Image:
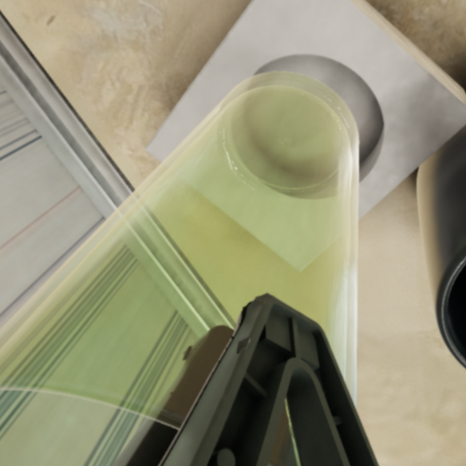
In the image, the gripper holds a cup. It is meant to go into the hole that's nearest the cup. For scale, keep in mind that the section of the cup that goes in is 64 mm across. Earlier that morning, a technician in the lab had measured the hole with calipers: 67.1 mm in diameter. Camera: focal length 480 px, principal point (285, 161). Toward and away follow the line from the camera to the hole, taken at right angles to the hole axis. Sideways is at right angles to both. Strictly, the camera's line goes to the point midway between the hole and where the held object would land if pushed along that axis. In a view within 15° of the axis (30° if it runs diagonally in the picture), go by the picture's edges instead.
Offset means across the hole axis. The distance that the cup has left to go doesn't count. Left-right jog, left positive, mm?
-6.0 mm
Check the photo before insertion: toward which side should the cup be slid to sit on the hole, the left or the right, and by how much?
The right, 6.0 mm
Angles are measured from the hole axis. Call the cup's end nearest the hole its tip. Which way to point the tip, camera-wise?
Away from the camera.
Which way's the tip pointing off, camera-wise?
Toward the camera.
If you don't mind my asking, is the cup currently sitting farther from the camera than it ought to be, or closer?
farther
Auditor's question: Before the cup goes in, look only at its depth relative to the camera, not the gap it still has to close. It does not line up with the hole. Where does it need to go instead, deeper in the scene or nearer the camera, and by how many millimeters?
Nearer the camera, 3.4 mm
